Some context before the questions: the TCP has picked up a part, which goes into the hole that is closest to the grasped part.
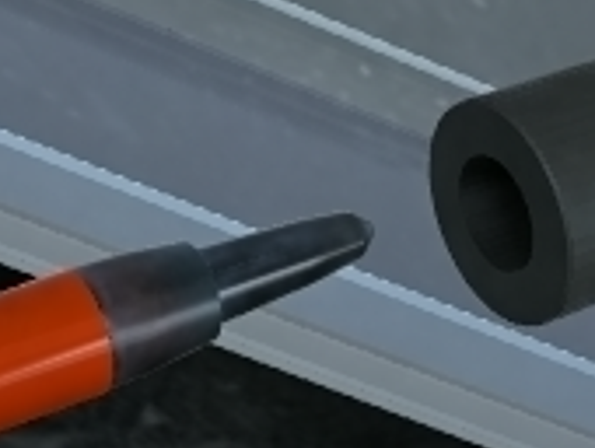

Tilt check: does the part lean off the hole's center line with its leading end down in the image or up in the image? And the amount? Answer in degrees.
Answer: up, 1°
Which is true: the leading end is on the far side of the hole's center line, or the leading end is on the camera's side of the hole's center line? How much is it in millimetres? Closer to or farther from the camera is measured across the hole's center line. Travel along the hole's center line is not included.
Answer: camera's side, 3 mm
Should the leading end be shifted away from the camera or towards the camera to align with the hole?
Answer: away
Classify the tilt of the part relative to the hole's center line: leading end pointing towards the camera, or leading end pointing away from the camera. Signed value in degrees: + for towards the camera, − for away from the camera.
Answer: -1
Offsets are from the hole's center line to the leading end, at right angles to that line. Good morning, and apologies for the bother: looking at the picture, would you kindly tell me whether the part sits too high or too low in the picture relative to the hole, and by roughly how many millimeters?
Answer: Too high, by 3 mm
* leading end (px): (370, 228)
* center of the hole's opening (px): (495, 213)
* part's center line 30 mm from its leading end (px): (136, 312)
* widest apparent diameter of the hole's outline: 124 px
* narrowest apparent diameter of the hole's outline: 64 px
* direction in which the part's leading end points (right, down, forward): [0.85, -0.22, 0.48]
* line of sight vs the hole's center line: 58°
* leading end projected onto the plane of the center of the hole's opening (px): (500, 183)
